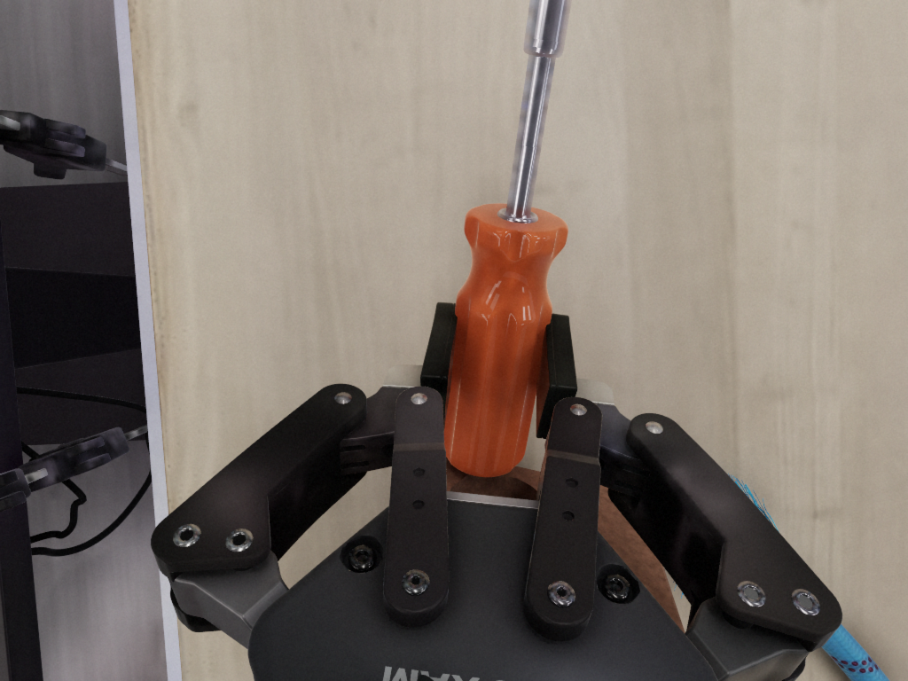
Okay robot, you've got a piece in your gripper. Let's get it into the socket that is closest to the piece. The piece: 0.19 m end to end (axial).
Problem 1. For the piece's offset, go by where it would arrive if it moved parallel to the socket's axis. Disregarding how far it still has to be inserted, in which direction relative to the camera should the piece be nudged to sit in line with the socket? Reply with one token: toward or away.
toward
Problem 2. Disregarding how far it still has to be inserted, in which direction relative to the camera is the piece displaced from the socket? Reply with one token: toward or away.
away
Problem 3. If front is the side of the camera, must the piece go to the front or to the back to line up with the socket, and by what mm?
To the front, 17.3 mm.
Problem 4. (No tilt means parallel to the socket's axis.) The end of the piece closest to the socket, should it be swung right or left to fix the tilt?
It should be swung left.
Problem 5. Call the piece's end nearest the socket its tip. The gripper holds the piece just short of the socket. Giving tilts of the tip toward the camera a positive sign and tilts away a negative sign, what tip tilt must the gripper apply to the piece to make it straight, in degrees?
+5°
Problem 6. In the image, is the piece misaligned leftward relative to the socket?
Yes
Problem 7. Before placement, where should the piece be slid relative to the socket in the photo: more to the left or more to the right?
It should be slid more to the right.
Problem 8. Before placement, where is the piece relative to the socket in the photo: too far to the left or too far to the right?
It's too far to the left.
